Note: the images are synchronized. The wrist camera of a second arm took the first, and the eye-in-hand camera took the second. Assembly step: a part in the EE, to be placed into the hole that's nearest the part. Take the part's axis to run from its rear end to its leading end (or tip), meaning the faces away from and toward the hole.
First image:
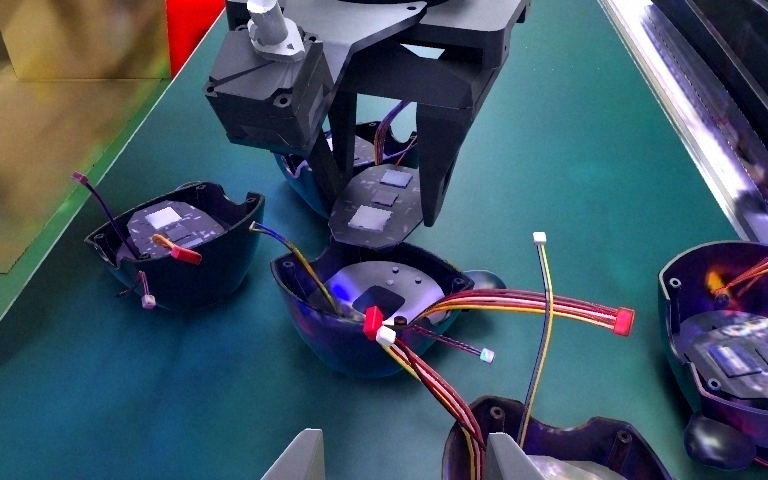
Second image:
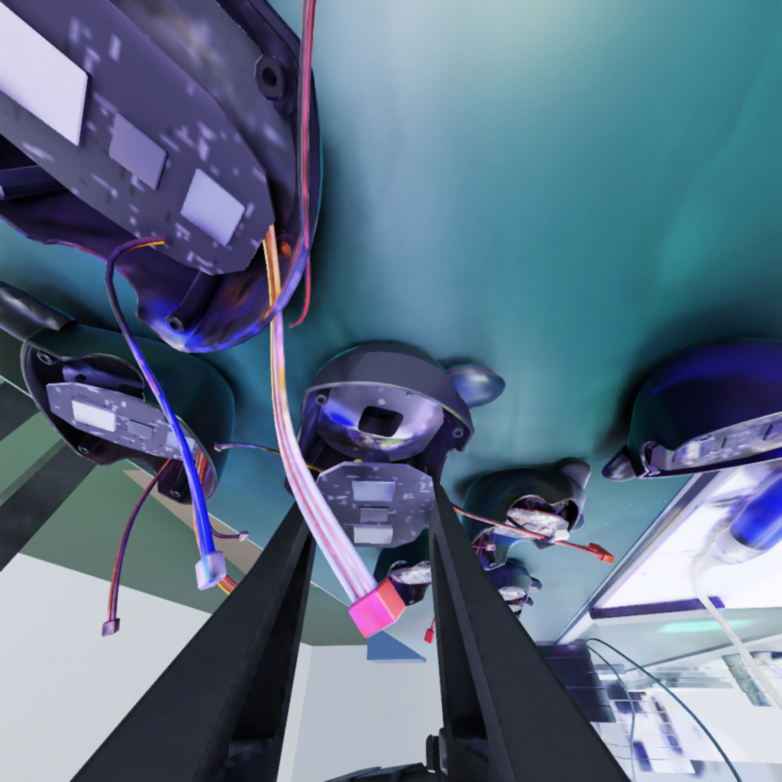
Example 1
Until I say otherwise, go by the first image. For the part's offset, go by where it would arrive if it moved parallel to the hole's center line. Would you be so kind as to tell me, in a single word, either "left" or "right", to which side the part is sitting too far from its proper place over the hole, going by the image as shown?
right
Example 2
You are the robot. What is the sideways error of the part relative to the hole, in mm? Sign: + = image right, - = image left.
+2.6 mm
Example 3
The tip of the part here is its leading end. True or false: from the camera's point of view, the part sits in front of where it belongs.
False
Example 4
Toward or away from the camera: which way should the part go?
Toward the camera
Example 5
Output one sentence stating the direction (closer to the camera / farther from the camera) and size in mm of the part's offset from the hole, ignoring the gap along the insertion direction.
The part is 8.7 mm farther from the camera.
